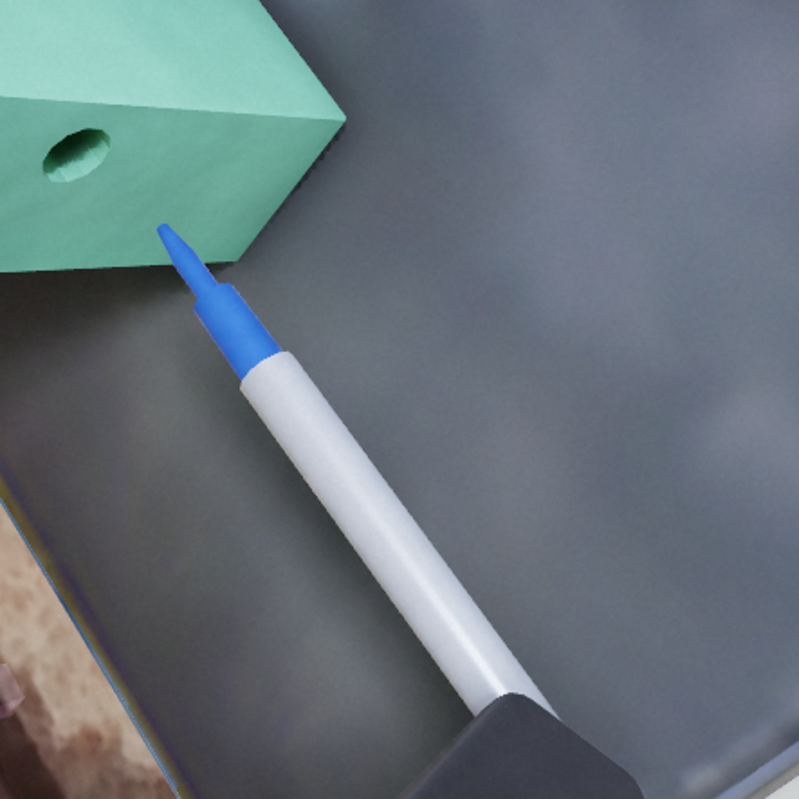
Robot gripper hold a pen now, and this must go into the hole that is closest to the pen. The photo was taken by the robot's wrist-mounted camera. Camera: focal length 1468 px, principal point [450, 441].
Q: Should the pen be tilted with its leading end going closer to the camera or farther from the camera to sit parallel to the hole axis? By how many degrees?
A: 1 degree farther

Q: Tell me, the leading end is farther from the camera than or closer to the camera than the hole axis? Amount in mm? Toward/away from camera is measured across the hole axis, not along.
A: 2 mm farther

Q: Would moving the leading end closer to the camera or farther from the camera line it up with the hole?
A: Closer

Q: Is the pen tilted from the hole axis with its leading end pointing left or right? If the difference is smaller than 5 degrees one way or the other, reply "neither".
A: neither

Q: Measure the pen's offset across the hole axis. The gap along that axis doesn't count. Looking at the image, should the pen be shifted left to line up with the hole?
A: Yes
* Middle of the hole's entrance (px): [76, 155]
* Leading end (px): [161, 227]
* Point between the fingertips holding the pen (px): [550, 773]
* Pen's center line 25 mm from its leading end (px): [309, 430]
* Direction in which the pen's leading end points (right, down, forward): [-0.58, -0.77, 0.25]
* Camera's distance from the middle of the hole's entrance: 14.7 cm
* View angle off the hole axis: 57 degrees
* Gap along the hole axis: 10 mm
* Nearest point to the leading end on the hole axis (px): [131, 236]
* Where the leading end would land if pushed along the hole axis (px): [107, 148]
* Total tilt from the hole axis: 2 degrees
